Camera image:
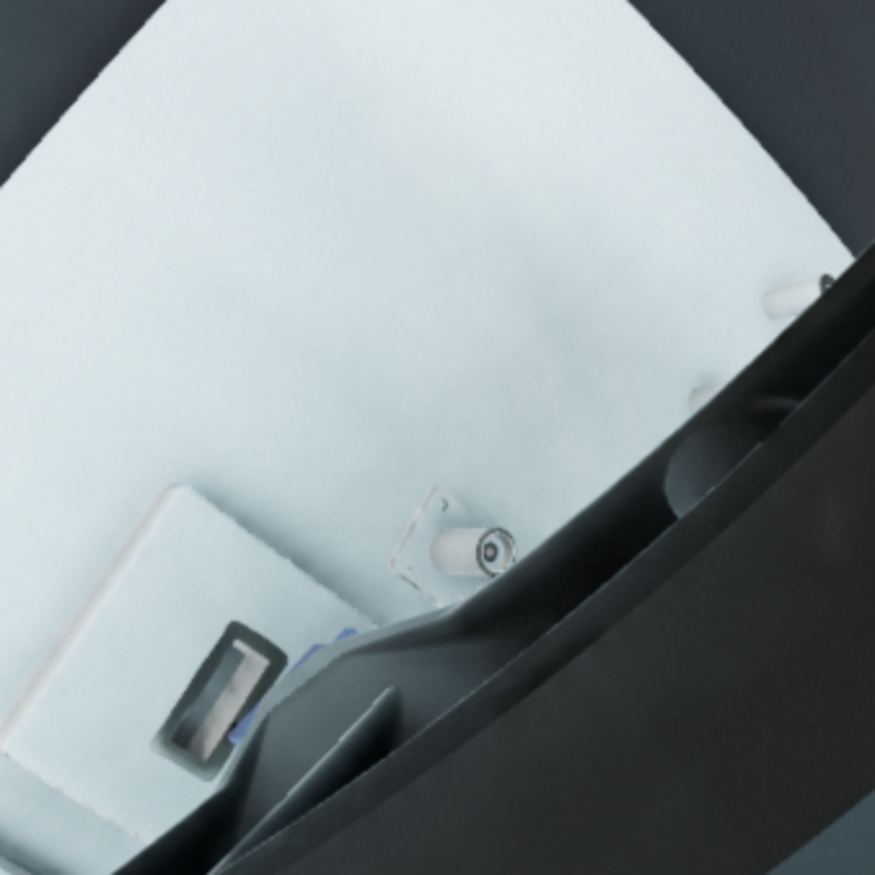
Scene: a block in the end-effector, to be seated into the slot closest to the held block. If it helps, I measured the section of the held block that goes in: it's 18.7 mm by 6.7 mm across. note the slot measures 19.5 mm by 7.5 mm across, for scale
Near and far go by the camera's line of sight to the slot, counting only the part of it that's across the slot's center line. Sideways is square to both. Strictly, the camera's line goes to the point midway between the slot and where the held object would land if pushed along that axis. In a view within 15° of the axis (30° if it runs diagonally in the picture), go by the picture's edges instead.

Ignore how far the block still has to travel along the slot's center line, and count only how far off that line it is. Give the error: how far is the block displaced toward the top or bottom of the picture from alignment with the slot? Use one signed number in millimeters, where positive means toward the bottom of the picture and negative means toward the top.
-3 mm
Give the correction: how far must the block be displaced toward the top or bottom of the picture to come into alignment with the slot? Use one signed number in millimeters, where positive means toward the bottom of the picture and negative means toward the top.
+3 mm
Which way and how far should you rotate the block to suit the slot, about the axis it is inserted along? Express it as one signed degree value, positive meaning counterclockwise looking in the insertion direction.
+14°
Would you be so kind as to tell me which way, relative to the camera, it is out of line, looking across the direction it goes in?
Away from the camera
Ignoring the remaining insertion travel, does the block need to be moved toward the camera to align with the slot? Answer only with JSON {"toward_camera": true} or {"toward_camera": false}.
{"toward_camera": true}
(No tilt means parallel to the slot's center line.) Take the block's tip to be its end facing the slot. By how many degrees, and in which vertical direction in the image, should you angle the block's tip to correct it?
6° up
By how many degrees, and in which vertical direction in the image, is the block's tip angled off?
6° down
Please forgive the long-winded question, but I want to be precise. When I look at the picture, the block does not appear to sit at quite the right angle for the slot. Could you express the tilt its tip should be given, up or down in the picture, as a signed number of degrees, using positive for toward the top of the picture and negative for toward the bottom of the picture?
+6°
